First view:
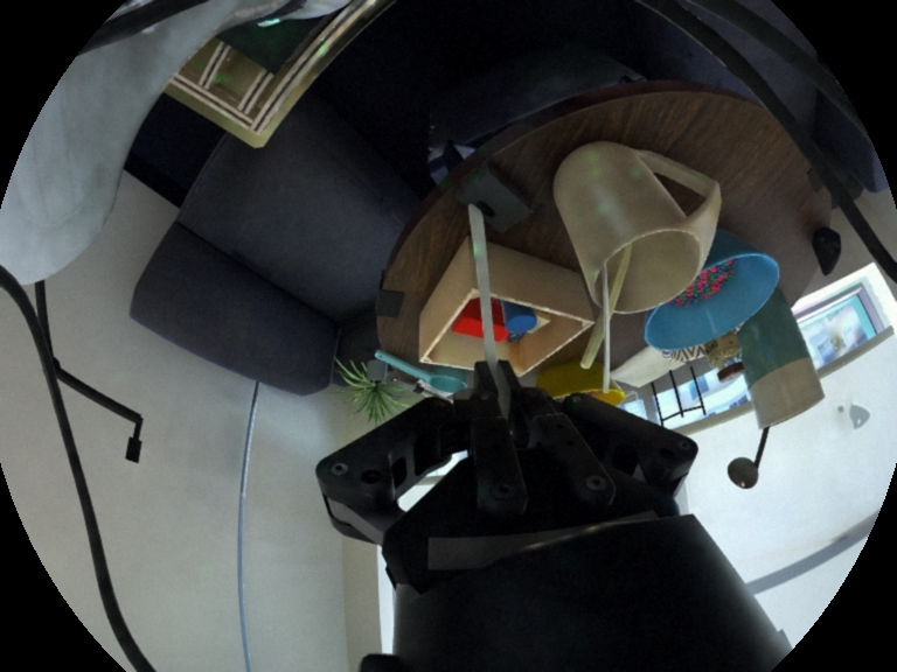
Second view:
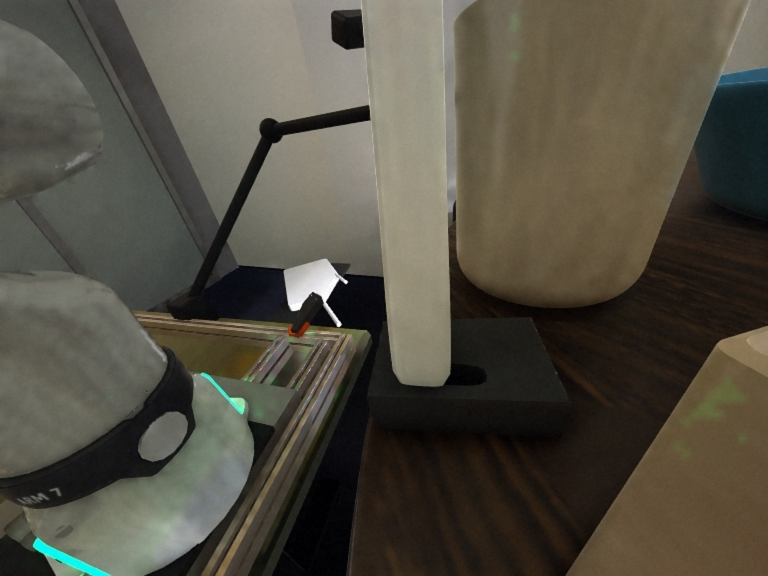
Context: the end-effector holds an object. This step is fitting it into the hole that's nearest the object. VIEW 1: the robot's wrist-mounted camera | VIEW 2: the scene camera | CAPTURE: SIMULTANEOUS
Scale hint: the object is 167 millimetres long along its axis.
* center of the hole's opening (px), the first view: (485, 209)
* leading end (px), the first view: (475, 208)
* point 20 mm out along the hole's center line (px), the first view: (488, 226)
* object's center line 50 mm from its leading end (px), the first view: (480, 258)
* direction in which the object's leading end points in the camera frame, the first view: [-0.02, -0.89, 0.45]
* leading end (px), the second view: (421, 381)
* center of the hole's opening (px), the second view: (449, 374)
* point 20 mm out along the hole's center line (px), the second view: (447, 318)
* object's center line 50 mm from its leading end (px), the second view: (411, 199)
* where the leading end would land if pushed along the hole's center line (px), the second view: (422, 385)
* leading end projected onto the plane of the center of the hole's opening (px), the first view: (475, 207)

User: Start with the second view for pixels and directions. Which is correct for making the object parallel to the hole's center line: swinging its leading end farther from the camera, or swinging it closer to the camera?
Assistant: closer

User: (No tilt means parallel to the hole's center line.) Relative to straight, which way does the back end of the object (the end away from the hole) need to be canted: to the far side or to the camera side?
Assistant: Far side

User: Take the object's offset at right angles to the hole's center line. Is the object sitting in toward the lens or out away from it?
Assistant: in

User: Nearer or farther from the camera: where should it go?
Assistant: farther

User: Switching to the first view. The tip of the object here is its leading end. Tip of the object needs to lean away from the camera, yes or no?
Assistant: Yes

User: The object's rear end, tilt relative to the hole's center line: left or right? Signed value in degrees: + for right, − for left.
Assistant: -0.9
